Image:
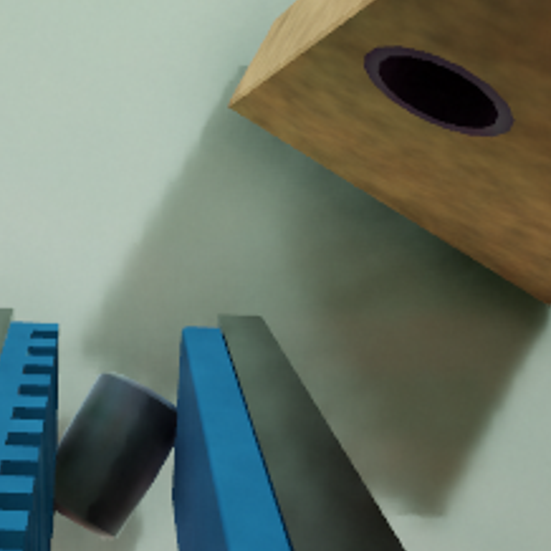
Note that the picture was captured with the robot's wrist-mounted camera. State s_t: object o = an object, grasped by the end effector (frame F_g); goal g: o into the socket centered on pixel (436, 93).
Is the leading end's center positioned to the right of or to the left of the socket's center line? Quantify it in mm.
9 mm left
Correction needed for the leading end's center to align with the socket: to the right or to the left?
Right
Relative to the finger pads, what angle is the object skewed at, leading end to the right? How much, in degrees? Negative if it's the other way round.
28
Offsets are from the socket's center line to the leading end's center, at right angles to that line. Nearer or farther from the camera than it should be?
farther
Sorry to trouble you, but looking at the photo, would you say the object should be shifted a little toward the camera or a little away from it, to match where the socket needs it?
toward
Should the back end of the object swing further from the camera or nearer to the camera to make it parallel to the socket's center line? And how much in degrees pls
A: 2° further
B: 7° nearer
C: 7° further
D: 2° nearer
C
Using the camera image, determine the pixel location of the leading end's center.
[146, 393]
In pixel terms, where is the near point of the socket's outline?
[453, 70]
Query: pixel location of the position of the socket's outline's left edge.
[378, 63]
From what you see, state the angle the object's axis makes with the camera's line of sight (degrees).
82
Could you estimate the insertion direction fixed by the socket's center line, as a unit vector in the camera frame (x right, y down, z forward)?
[0.49, -0.87, 0.02]
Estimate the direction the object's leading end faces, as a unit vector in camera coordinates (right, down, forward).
[0.50, -0.85, 0.14]
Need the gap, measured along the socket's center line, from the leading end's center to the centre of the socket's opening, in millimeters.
31
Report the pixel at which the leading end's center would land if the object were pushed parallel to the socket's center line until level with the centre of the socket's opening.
[320, 80]
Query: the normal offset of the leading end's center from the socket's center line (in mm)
12
